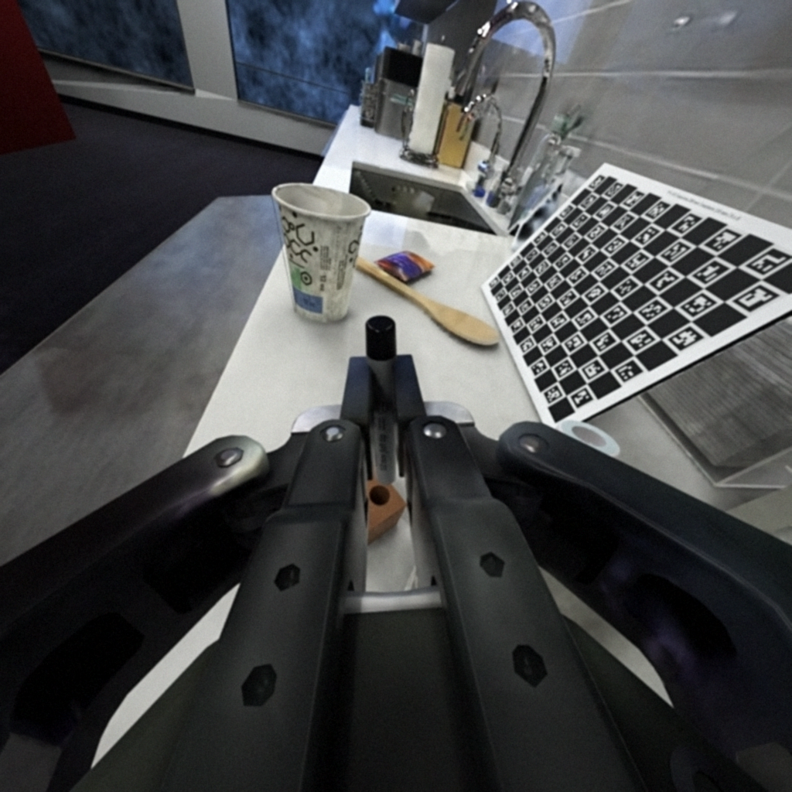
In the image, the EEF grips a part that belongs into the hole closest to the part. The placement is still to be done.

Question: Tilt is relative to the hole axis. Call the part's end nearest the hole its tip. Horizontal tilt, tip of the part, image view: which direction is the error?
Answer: Right
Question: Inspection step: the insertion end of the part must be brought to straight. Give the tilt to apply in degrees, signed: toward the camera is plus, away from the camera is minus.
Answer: 3°
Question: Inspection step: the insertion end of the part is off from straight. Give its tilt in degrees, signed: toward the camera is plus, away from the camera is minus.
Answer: -3°
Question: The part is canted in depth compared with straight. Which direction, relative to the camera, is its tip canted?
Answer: Away from the camera
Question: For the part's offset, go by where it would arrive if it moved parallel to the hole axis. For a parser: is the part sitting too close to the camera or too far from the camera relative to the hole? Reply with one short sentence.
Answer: It is too close to the camera.
